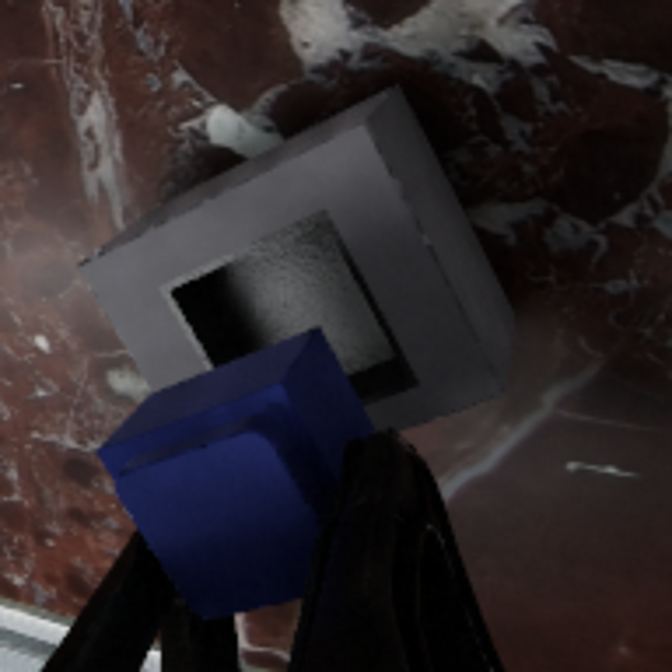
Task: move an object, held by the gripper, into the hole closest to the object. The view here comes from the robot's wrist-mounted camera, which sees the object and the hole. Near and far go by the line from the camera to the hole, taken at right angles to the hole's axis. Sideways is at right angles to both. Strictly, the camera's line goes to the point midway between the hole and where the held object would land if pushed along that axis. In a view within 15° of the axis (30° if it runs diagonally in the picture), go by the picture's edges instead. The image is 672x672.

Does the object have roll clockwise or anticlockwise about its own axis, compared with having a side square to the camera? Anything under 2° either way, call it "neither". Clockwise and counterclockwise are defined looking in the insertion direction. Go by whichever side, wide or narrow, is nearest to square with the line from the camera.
Clockwise

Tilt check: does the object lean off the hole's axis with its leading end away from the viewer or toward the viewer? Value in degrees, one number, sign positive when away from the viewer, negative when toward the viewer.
1

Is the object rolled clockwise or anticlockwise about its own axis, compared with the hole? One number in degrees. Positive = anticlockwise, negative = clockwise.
0

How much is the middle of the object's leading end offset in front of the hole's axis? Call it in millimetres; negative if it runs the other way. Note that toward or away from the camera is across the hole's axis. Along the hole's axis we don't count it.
-2.5

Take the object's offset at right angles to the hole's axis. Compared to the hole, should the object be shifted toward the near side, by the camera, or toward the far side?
Toward the near side, 2.5 mm.
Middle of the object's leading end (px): [279, 448]
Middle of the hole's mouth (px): [286, 335]
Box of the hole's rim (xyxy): [168, 219, 409, 437]
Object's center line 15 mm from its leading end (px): [248, 498]
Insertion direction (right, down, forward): [0.28, -0.31, 0.91]
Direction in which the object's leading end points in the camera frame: [0.29, -0.28, 0.91]
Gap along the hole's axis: 27.7 mm
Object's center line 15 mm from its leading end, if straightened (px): [250, 501]
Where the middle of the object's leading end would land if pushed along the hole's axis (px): [321, 369]
